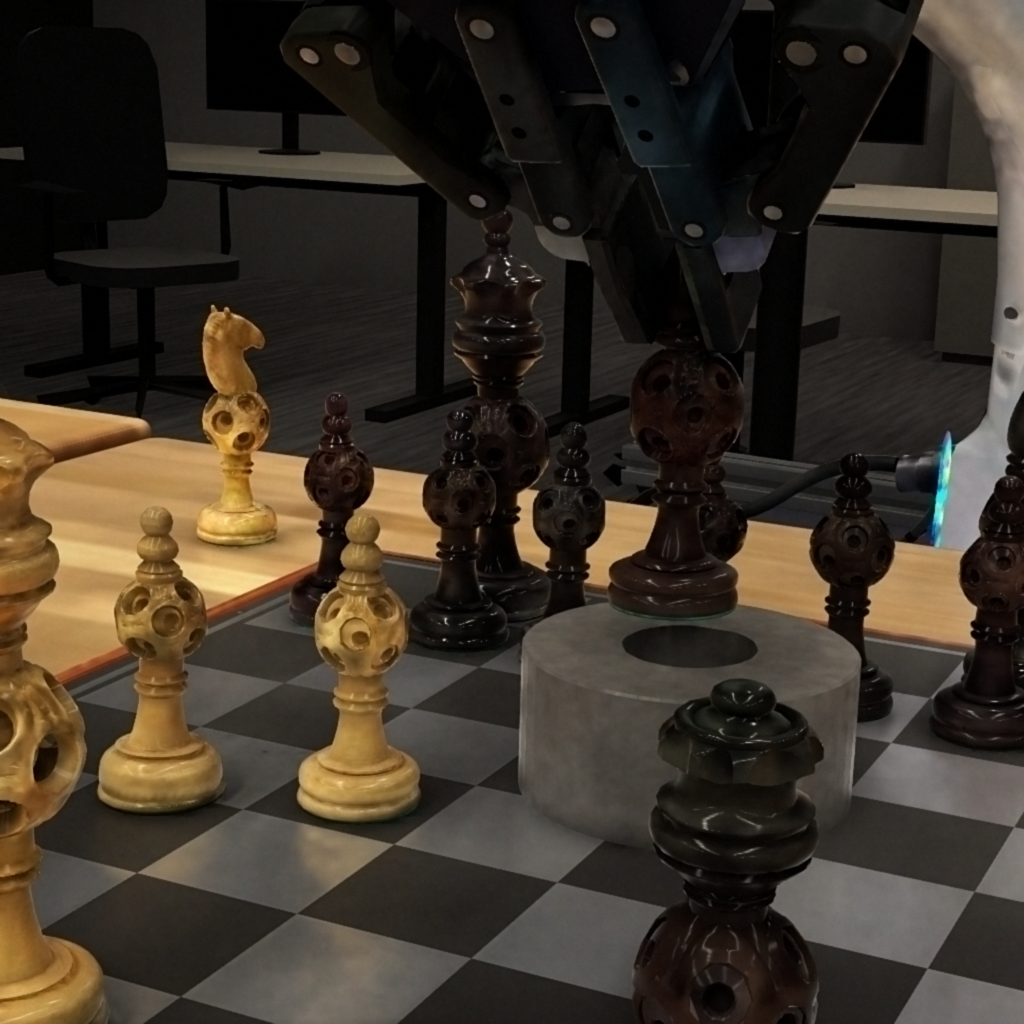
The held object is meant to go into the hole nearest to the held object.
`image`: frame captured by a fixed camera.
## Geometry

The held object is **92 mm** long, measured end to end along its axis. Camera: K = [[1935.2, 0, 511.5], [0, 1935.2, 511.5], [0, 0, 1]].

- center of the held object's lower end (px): [671, 606]
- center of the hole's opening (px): [690, 646]
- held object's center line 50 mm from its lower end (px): [684, 394]
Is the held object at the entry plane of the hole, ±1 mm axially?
no
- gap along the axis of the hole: 9.2 mm
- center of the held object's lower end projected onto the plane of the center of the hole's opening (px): [669, 643]
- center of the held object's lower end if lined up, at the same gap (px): [692, 608]
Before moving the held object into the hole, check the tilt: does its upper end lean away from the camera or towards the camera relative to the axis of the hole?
away
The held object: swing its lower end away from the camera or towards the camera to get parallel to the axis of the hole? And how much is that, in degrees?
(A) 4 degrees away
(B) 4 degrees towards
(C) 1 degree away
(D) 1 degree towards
A
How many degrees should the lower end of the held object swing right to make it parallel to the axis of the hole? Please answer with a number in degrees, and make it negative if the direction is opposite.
1
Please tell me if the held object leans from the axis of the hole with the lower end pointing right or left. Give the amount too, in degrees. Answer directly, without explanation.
left, 1 degree
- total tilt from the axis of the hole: 4 degrees
